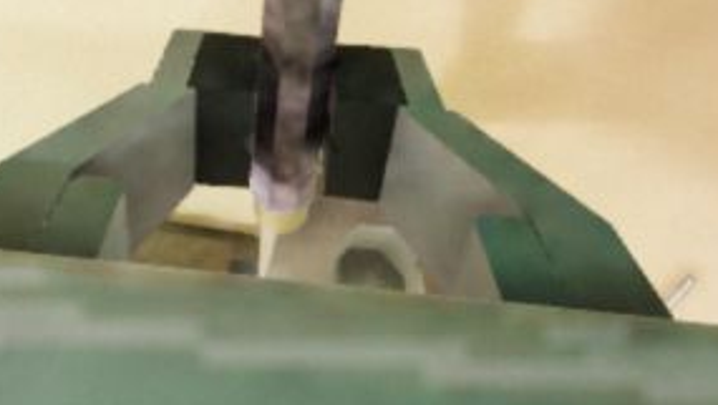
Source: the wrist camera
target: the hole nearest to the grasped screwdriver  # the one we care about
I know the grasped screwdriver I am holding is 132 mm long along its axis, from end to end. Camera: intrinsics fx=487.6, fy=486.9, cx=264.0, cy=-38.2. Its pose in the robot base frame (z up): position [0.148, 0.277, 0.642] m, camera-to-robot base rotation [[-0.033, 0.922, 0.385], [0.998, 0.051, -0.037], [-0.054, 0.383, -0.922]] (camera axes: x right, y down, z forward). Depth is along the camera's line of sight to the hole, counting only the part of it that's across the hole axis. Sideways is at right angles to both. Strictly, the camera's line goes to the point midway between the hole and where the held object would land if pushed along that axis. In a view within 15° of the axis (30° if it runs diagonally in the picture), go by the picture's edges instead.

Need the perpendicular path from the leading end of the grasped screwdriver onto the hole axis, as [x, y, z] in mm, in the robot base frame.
[2.9, 17.5, 7.6]
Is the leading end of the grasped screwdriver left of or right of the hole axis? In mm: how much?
left, 19.2 mm
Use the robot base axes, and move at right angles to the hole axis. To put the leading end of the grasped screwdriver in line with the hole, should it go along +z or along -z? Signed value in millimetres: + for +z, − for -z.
7.6
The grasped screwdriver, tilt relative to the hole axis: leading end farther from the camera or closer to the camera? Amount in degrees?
closer, 19°
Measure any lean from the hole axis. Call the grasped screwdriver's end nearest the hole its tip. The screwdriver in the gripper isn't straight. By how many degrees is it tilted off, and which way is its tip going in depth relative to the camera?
19°, tip toward the camera
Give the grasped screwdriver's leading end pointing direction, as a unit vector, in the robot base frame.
[1.00, -0.03, -0.03]
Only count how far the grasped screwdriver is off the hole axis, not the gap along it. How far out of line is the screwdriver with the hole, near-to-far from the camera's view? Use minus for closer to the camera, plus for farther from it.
+1.7 mm
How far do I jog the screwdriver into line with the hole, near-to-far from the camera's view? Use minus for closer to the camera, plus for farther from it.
-1.7 mm
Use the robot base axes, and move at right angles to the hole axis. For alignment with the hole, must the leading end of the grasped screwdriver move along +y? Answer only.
yes
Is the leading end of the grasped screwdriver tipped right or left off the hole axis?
right
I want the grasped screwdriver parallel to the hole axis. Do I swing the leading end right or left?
left
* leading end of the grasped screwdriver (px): (279, 210)
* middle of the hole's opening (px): (378, 272)
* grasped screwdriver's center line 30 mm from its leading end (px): (293, 78)
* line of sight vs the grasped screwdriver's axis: 39°
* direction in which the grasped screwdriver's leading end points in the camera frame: [-0.06, 0.91, 0.41]
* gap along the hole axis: 2.1 mm
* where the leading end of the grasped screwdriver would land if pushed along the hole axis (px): (279, 215)
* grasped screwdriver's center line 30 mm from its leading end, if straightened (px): (286, 132)
